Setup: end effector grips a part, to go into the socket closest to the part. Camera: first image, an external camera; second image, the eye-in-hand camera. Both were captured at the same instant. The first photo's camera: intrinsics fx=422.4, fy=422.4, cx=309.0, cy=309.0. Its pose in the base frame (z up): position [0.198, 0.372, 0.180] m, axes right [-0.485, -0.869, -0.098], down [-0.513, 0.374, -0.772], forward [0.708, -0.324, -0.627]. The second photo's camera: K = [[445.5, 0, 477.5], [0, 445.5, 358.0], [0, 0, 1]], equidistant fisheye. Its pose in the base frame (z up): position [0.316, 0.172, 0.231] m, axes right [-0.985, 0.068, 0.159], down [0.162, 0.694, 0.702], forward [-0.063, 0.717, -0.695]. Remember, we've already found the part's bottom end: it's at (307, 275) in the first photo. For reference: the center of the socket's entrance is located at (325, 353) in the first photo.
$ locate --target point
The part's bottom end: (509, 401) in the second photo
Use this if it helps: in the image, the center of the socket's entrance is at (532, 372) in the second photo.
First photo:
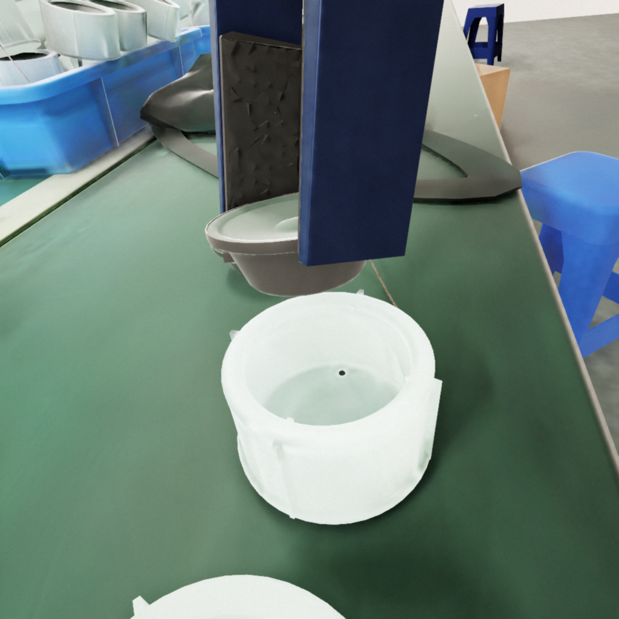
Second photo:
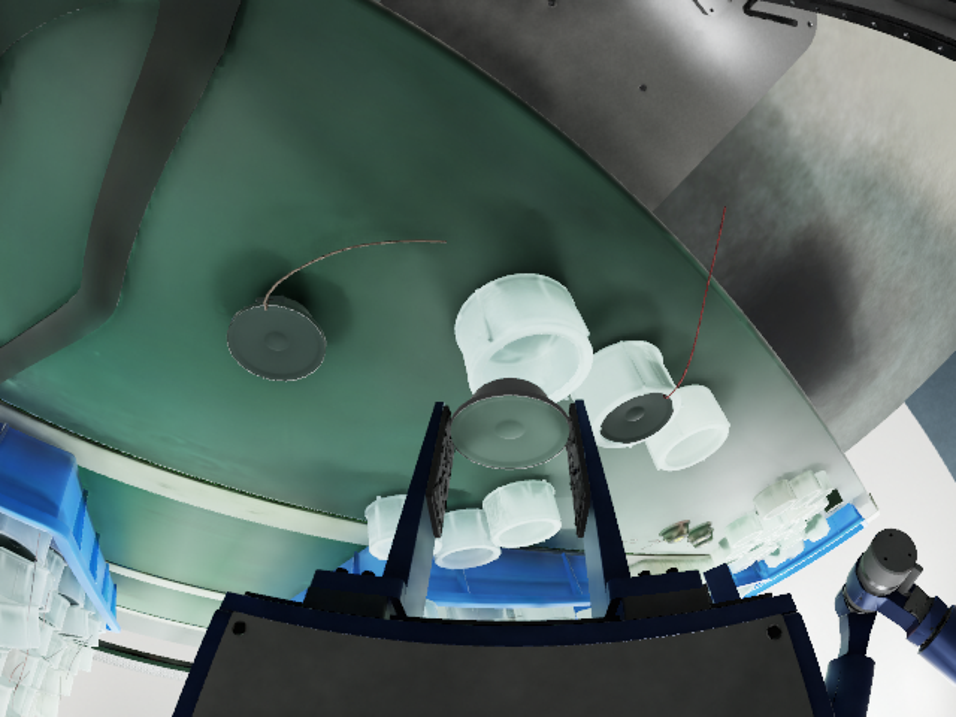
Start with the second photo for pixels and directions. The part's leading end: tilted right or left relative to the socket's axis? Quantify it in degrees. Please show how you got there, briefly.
Leading end at (509, 401)
10 mm back along its center line: (509, 418)
If it were straight, that would be at (514, 419)
The difference has a component of 4.3 px left
At about 2.3 px/mm, that's 4.3 / 2.3 = 1.9 mm
Its rear end leans asin(1.9 / 10) = 11° that way, so its leading end points right
So: 11 deg right
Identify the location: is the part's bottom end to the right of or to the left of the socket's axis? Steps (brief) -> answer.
Leading end at (509, 401), socket at (532, 372)
Gap along the axis ≈ 18.0 mm
Pushed straight in, it lands at (501, 372)
Its miss has a component of 29.3 px left
Scale that way ≈ 2.08 px/mm
Offset = 29.3 / 2.08 = 14.1 mm
So: left
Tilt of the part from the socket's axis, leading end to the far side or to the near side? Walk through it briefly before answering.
Leading end at (509, 401)
10 mm back along its center line: (509, 418)
If it were straight, that would be at (514, 419)
The difference has a component of 1.3 px to the near side
At about 1.33 px/mm, that's 1.3 / 1.33 = 1.0 mm
Its rear end leans asin(1.0 / 10) = 6° that way, so its leading end points to the far side
So: far side
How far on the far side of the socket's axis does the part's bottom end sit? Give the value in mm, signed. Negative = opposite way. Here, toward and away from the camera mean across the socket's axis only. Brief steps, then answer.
The second photo: leading end at (509, 401), socket at (532, 372)
The first photo: leading end at (307, 275), socket at (325, 353)
Let g be the gap along the axis, d the offset away from the second photo's camera, and s the offset to the right in the second photo
s ≈ -14.1 mm
In the second photo it looks 8.9 mm out along the axis: 0.76 g + 0.65 d + 0.03 s = 8.9
In the first photo it looks 23.7 mm out along the axis: 0.71 g - 0.43 d - 0.56 s = 23.7
Solving: g = 18.1 mm, d = -6.8 mm
So: -6.8
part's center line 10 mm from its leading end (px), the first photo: (302, 244)
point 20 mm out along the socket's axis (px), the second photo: (543, 404)
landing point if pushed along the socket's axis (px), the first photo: (312, 321)
